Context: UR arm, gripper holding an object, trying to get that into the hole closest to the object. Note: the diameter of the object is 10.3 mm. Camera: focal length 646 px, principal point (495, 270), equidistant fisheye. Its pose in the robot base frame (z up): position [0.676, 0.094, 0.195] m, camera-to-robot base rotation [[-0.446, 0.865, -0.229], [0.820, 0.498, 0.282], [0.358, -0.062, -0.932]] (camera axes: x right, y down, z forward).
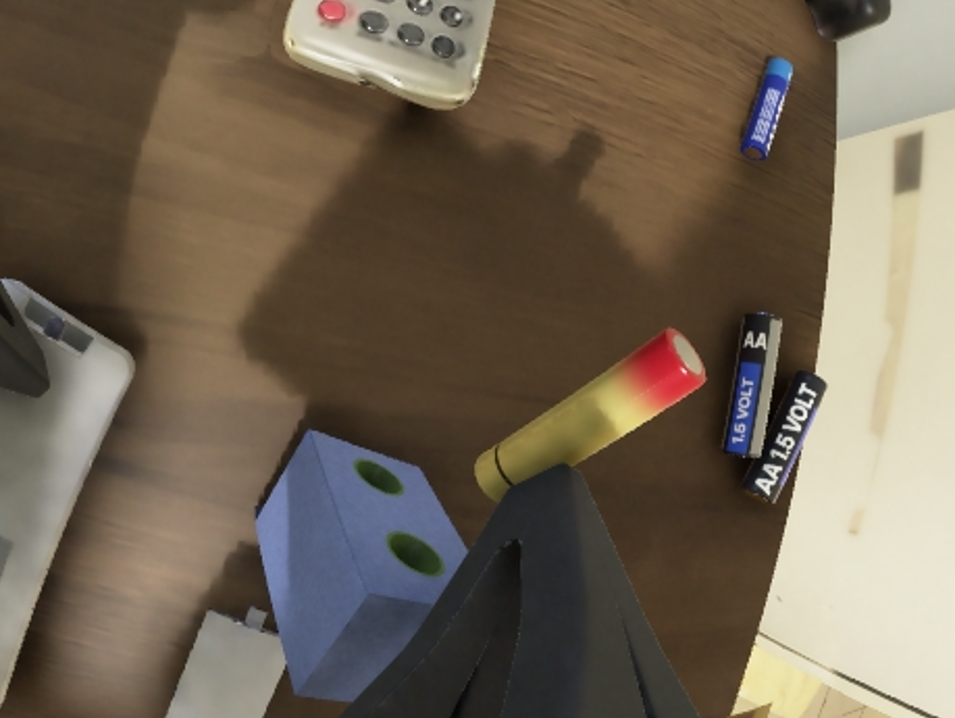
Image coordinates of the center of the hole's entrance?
(415, 553)

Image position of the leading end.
(491, 480)

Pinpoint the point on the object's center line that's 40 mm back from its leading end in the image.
(666, 369)

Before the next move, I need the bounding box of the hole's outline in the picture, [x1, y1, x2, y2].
[389, 534, 441, 574]

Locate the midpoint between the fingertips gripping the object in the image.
(544, 477)

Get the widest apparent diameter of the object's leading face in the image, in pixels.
55 px

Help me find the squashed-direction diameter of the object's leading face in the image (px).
34 px

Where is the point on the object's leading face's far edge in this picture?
(503, 468)

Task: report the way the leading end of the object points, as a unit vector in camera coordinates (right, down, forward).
[-0.68, 0.59, 0.45]

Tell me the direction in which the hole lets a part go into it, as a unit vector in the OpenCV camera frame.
[-0.53, 0.84, 0.07]

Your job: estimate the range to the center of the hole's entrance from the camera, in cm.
13.0 cm

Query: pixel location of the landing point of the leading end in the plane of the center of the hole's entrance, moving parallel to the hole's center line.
(431, 565)

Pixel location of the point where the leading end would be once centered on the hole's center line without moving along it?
(474, 468)

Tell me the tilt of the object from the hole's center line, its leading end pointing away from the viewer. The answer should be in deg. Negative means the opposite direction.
+21

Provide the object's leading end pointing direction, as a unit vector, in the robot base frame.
[0.70, -0.14, -0.70]

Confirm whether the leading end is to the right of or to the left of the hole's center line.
Right

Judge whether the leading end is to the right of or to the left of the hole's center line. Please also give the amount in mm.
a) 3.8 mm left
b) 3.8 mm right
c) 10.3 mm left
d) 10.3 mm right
b

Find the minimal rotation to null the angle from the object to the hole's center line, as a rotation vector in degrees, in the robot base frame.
[2, -27, 8]

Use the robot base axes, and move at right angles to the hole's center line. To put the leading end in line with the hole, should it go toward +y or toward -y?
-y

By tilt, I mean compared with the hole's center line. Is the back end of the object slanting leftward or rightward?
It slants rightward.

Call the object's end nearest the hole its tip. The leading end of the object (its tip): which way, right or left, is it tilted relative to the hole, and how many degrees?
Left, 18°

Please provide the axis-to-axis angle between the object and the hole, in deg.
28 degrees
